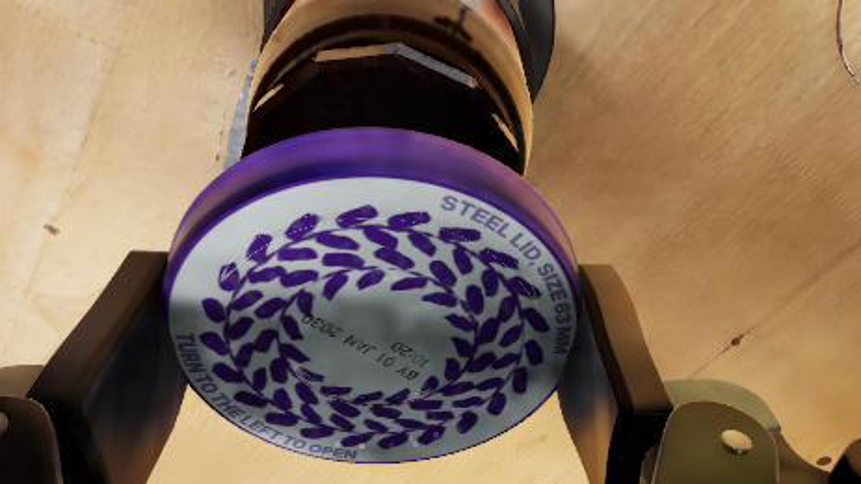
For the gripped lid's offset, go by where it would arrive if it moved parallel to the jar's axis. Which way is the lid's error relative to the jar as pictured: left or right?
Right

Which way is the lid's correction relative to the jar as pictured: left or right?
Left

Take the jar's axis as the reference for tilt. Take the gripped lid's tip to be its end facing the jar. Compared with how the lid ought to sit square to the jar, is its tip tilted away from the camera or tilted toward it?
Toward it

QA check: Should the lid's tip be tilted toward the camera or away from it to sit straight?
The tip should be tilted 6° away from the camera.

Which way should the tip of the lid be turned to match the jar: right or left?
Right

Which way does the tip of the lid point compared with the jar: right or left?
Left

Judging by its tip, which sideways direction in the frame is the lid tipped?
Left
